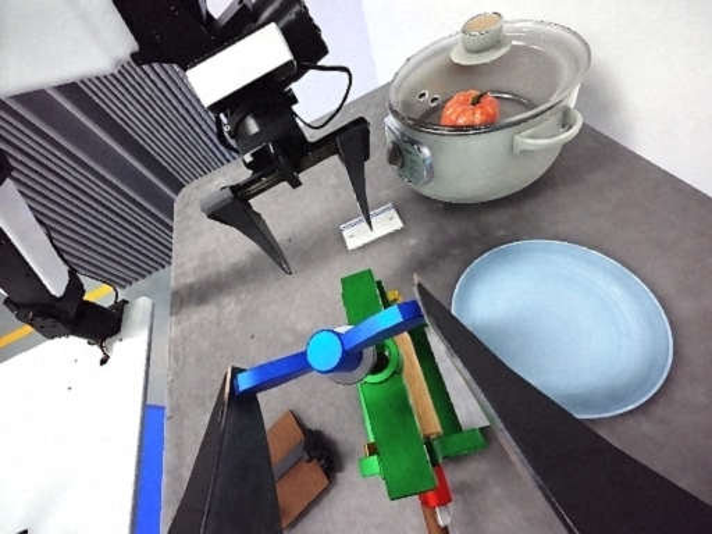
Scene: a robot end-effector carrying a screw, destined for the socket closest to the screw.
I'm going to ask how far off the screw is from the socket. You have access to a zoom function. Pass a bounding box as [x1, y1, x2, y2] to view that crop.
[310, 290, 450, 430]
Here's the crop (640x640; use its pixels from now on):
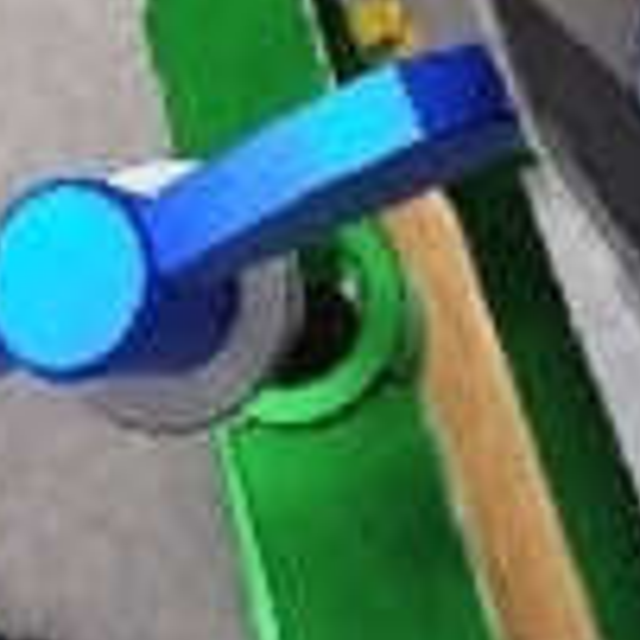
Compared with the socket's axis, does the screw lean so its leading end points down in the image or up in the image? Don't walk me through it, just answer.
Up
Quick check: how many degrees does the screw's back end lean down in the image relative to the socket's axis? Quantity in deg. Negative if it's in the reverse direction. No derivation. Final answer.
10
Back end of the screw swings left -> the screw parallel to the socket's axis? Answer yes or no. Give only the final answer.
No
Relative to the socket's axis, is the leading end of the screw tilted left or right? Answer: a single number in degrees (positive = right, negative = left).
2
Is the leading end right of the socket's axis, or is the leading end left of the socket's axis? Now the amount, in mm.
Right, 0.8 mm
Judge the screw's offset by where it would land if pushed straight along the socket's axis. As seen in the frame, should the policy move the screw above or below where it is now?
Above
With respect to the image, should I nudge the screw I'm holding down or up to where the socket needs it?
up
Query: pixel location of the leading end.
(256, 304)
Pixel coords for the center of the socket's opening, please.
(285, 299)
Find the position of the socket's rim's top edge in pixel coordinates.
(283, 219)
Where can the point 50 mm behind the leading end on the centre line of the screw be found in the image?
(76, 278)
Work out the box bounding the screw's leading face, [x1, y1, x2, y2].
[206, 248, 308, 361]
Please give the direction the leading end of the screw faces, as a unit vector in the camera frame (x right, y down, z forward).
[0.31, 0.32, 0.89]
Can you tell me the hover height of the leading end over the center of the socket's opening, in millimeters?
18.0 mm
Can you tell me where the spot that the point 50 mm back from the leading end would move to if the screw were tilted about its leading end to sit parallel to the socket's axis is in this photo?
(100, 159)
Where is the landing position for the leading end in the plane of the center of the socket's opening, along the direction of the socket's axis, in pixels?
(293, 337)
